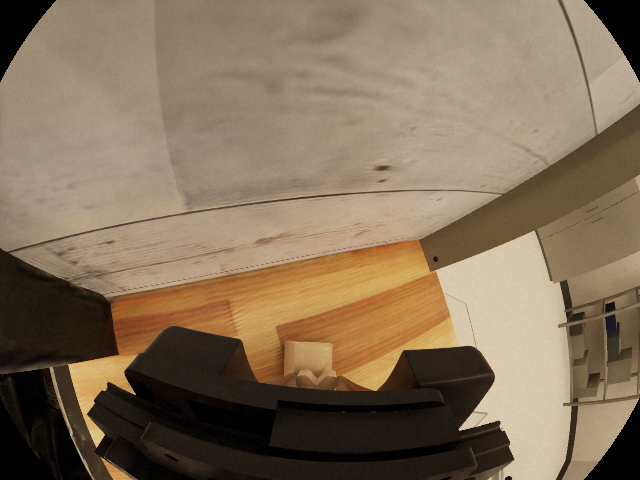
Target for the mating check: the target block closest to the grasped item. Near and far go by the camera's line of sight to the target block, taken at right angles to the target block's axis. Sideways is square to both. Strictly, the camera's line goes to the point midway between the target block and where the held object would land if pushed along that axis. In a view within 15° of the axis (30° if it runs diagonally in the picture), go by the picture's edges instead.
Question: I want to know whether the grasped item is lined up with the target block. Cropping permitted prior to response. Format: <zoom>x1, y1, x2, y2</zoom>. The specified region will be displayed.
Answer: <zoom>230, 310, 380, 460</zoom>
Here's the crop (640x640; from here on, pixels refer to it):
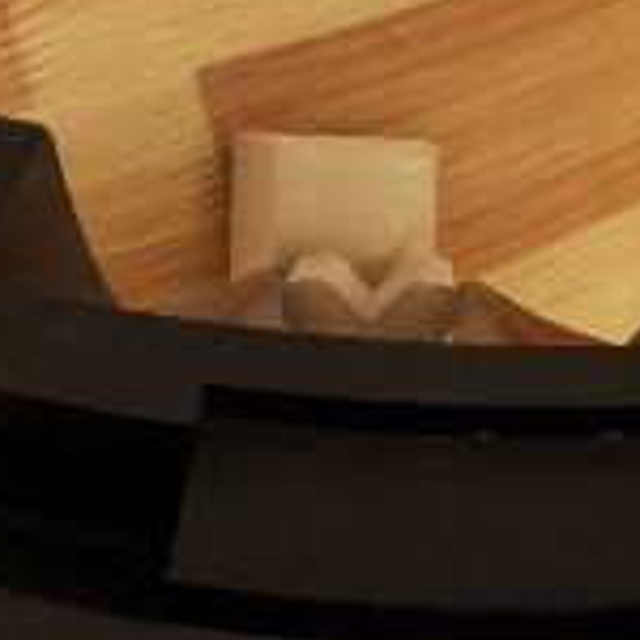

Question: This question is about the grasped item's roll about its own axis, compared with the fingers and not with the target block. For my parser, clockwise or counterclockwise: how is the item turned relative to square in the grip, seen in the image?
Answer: counterclockwise

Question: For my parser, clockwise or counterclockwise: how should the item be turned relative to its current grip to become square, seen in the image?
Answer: clockwise

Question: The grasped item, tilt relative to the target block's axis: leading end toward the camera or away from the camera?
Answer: Away

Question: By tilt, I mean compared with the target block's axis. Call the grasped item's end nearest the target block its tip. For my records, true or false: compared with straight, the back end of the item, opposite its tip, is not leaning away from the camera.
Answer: True

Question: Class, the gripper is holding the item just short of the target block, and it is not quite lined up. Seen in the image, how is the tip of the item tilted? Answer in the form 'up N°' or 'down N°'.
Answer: up 10°

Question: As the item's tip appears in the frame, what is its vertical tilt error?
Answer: Tip tilted up

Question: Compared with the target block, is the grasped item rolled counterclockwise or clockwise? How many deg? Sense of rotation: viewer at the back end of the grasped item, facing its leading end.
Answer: 0°
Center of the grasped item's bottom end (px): [372, 327]
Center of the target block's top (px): [357, 230]
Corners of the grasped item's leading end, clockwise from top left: [294, 250], [453, 255], [449, 399], [290, 395]
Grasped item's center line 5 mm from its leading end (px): [371, 333]
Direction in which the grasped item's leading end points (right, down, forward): [0.01, 0.37, 0.93]
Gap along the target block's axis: 7 mm
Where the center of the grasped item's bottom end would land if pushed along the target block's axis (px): [356, 318]
